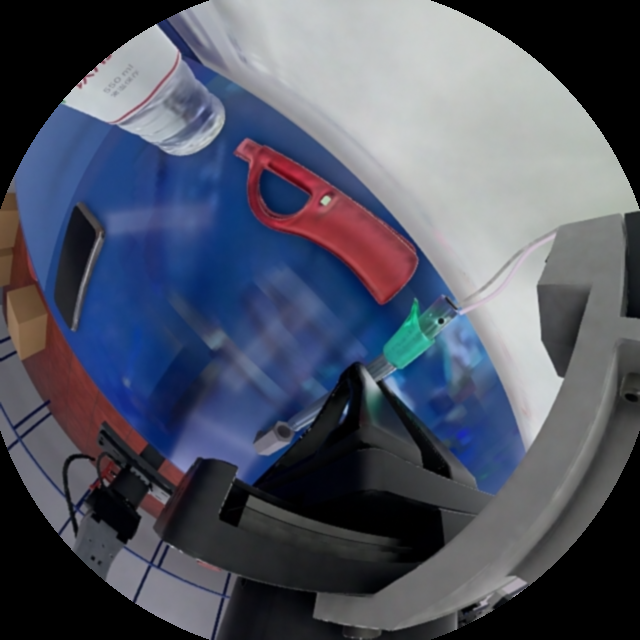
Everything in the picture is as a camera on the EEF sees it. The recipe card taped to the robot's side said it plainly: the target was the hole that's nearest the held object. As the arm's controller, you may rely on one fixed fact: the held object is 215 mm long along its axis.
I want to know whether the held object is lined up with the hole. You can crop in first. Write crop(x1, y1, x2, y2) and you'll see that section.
crop(250, 380, 350, 480)
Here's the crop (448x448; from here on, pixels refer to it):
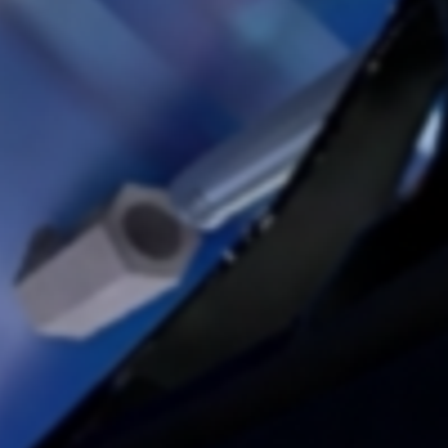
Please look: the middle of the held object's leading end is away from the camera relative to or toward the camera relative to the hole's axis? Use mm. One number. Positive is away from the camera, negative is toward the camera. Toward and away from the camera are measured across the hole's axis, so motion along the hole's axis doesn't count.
-4.6
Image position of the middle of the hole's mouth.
(152, 231)
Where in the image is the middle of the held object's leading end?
(192, 204)
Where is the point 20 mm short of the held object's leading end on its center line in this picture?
(256, 163)
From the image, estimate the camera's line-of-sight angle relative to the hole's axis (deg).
34
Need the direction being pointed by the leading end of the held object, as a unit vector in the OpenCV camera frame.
[-0.55, 0.63, 0.55]
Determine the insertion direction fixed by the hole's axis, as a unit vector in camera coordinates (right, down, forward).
[-0.55, 0.66, 0.51]
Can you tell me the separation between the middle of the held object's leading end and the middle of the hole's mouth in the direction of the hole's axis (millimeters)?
21.3
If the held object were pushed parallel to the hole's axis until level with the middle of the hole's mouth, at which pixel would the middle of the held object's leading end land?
(135, 244)
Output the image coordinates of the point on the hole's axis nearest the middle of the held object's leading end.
(210, 190)
